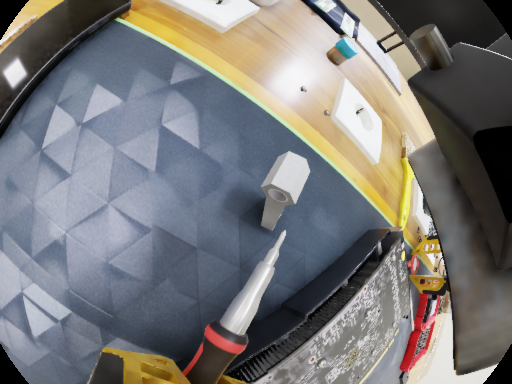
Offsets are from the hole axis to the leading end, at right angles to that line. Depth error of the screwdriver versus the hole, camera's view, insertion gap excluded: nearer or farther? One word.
nearer
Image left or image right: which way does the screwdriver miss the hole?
Image right
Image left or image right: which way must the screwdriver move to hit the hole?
Image left
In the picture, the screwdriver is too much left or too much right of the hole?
Too much right
